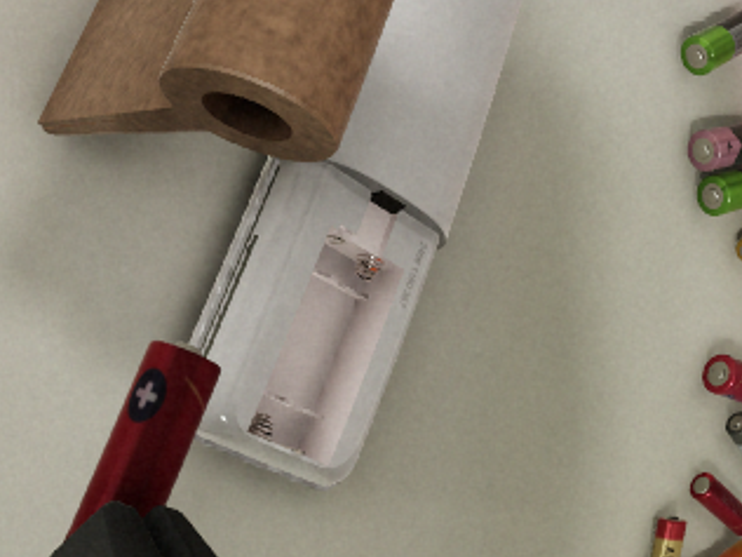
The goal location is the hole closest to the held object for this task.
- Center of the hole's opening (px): (246, 117)
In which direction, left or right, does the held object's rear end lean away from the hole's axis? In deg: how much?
Right, 1°
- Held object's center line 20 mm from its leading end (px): (130, 486)
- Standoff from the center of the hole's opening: 32.6 mm
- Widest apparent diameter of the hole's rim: 98 px
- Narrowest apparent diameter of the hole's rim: 33 px
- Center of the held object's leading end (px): (190, 345)
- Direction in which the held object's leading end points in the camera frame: [0.38, -0.86, 0.33]
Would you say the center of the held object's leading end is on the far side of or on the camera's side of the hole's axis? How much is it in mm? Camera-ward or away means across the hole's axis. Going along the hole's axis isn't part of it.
Camera's side, 1.8 mm
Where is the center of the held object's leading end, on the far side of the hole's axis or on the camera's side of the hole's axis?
Camera's side
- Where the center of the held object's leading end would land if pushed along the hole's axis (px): (281, 127)
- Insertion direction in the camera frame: [0.39, -0.87, 0.31]
